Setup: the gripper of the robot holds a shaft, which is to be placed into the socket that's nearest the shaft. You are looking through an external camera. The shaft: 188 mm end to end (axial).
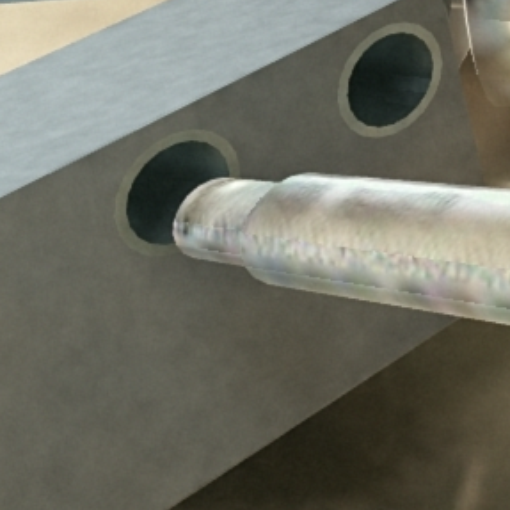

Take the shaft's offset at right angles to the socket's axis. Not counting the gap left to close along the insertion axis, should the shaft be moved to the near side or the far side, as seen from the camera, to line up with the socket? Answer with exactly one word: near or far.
far
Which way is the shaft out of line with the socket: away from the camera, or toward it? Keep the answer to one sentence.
It is out of line toward the camera.
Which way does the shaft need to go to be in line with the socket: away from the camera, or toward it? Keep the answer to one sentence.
It needs to go away from the camera.
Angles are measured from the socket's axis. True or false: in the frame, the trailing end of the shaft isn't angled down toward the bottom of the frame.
True
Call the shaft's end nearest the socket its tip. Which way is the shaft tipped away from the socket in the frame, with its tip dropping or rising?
dropping
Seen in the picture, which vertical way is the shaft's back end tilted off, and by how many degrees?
Up, 3°
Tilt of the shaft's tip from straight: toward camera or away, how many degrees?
Away, 2°
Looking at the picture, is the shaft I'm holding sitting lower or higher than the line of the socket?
lower
